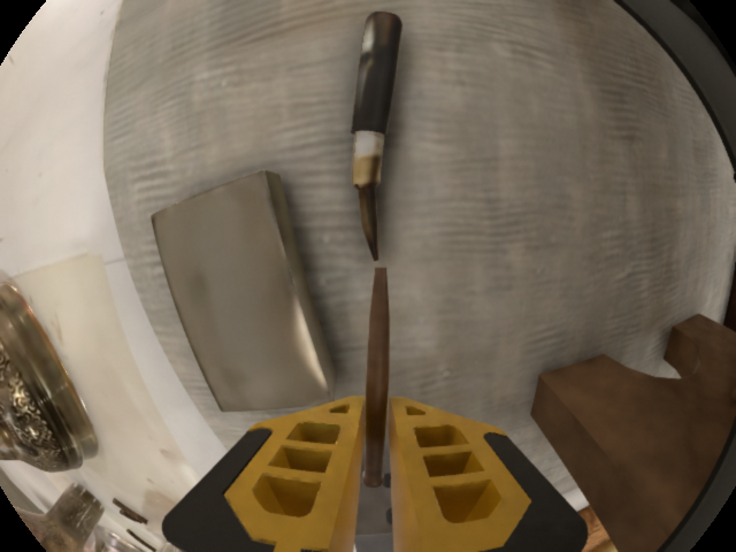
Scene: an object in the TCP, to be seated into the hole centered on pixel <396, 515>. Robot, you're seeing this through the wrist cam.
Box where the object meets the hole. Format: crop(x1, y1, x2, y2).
crop(300, 380, 450, 530)
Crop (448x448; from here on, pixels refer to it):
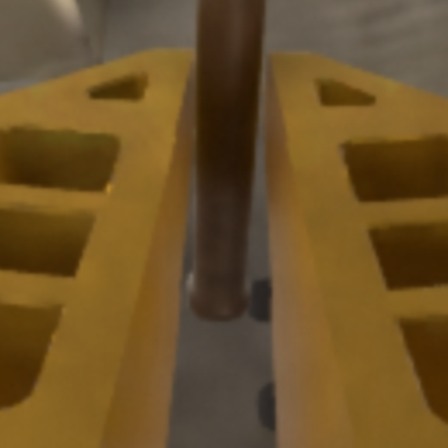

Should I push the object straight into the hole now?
No. Tilt the object's rear end 4 deg left, pivoting on its leading end. Move the object 10 mm right and 1 mm toward the camera. Then guide it straight in.

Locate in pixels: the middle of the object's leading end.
(218, 301)

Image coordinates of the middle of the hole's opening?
(290, 405)

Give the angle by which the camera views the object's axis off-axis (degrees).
35 deg

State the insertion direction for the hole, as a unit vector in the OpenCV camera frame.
[0.05, 0.97, 0.25]

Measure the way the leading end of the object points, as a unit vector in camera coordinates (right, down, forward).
[-0.01, 0.96, 0.26]

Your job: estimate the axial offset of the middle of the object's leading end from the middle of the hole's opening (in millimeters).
30 mm

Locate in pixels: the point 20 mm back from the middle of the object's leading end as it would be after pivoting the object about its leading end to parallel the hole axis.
(211, 209)

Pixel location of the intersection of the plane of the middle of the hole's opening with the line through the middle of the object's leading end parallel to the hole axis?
(225, 402)
